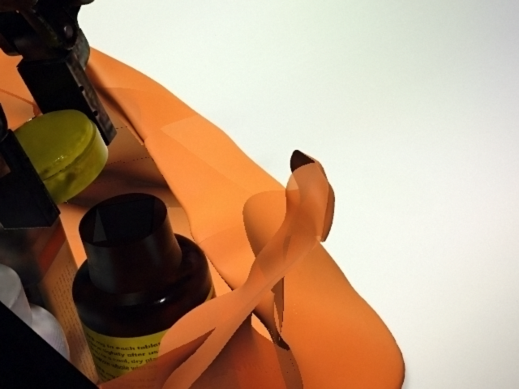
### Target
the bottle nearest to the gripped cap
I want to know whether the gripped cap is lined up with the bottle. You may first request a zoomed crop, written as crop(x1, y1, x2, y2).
crop(0, 70, 300, 370)
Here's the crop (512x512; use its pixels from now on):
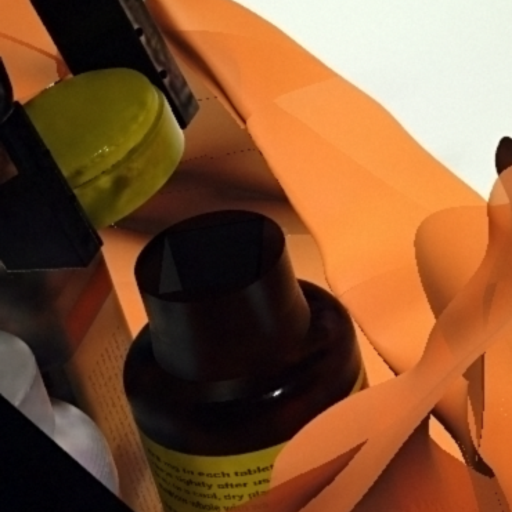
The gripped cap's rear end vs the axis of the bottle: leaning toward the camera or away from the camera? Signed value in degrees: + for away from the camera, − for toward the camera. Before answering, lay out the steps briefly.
Lower end at x=96, y=179
10 mm back along its center line: x=73, y=141
If it were straight, that would be at x=83, y=138
The difference has a component of 1.5 px away from the camera
At about 2.56 px/mm, that's 1.5 / 2.56 = 0.6 mm
Its rear end leans asin(0.6 / 10) = 3° that way, so its lower end points toward the camera
=> 3
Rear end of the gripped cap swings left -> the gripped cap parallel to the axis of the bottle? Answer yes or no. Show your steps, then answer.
Lower end at x=96, y=179
10 mm back along its center line: x=73, y=141
If it were straight, that would be at x=83, y=138
The difference has a component of 10.5 px left
At about 5.0 px/mm, that's 10.5 / 5.0 = 2.1 mm
Its rear end leans asin(2.1 / 10) = 12° that way, so its lower end points right
=> no
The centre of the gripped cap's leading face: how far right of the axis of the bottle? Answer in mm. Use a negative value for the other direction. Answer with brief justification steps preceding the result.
Lower end at x=96, y=179, bottle at x=209, y=255
Gap along the axis ≈ 17.6 mm
Pushed straight on, it lands at x=117, y=248
Its miss has a component of 85.4 px left
Scale that way ≈ 4.9 px/mm
Offset = 85.4 / 4.9 = 17.4 mm
=> -17.4
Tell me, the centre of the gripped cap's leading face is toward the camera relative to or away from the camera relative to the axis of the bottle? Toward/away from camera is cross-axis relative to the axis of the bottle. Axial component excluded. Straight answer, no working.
away
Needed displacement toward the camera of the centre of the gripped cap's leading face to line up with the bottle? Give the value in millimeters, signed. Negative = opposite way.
12.3
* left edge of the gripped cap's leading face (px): x=8, y=224
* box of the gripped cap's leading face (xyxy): [9, 116, 184, 244]
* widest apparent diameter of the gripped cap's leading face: 197 px
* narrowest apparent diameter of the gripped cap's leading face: 90 px
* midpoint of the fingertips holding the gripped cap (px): x=109, y=192
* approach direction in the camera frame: [0.19, 0.81, 0.56]
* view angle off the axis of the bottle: 56 degrees
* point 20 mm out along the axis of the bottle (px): x=186, y=175
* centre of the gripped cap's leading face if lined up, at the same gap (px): x=188, y=185
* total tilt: 13 degrees
